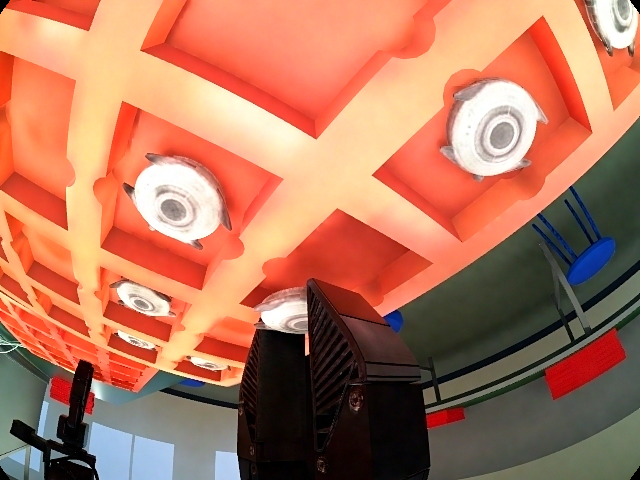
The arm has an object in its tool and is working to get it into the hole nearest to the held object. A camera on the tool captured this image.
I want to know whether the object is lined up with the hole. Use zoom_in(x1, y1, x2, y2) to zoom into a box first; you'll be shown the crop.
zoom_in(150, 50, 530, 430)
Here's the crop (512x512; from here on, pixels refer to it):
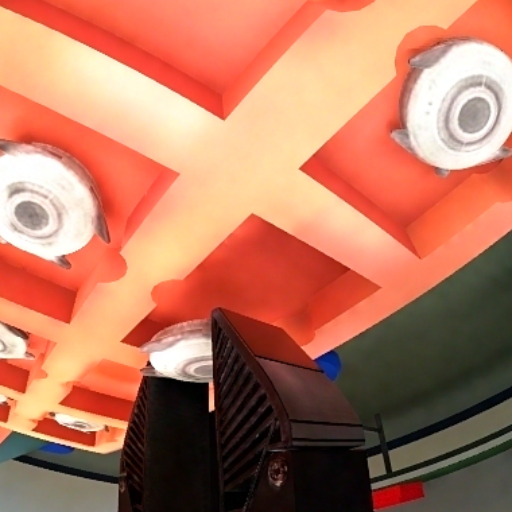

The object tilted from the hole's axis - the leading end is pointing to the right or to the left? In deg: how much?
left, 1.3 degrees

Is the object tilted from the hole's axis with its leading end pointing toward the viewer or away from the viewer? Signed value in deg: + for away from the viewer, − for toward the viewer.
-6.2

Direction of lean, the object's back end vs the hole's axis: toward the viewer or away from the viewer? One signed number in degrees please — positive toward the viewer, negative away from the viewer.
-6.2
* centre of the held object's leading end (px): x=209, y=342
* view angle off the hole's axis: 56.5 degrees
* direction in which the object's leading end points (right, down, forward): [-0.07, -0.79, 0.60]
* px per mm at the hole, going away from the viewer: 1.5

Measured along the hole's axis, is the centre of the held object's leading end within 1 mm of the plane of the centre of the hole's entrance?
no
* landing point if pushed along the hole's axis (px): x=209, y=319
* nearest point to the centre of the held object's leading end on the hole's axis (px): x=244, y=341
